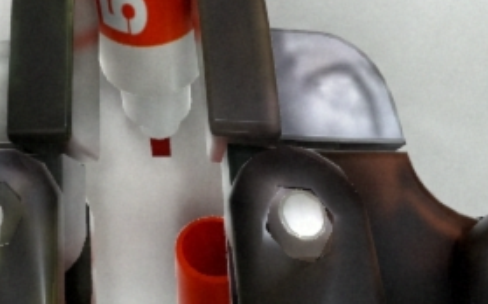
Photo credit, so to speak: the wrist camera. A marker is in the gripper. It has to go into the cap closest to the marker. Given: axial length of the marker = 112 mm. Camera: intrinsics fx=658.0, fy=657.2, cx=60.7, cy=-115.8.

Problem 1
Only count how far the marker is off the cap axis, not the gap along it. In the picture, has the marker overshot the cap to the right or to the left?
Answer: It has overshot to the left.
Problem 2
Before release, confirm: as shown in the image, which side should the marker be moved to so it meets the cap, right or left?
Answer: Right
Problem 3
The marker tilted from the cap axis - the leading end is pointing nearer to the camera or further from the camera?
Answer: further
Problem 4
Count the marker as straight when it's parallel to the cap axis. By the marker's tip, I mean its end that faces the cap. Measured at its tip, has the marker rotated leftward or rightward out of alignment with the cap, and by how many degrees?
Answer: Leftward, 2°
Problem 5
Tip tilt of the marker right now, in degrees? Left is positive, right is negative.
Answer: +2°
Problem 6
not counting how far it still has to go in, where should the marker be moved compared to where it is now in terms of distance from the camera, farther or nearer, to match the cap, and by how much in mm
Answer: farther, 2.3 mm
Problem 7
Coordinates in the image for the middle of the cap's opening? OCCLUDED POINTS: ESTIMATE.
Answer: (214, 247)
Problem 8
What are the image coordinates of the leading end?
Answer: (161, 149)
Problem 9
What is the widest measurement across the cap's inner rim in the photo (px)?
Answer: 66 px
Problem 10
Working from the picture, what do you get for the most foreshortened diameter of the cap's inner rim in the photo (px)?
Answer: 55 px
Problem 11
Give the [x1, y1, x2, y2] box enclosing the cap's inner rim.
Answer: [182, 221, 247, 276]
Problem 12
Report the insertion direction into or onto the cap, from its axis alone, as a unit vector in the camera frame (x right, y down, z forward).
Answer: [0.17, 0.93, 0.32]
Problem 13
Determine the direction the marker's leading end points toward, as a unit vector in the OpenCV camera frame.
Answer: [0.15, 0.86, 0.48]
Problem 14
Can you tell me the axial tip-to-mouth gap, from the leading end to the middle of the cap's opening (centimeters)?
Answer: 2.58 cm
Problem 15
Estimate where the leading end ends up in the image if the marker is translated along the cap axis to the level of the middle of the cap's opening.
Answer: (178, 260)
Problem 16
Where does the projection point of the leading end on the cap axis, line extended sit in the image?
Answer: (200, 136)
